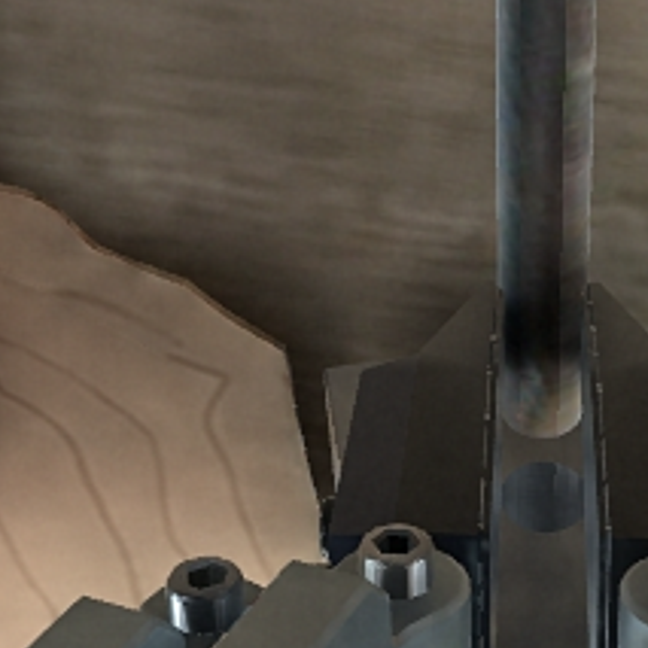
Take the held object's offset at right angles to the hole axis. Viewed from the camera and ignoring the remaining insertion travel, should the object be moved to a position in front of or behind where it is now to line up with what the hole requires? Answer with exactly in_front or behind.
in_front

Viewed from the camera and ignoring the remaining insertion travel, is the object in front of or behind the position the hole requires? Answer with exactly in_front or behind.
behind

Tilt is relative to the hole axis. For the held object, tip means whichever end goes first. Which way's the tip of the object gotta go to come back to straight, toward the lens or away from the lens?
Away
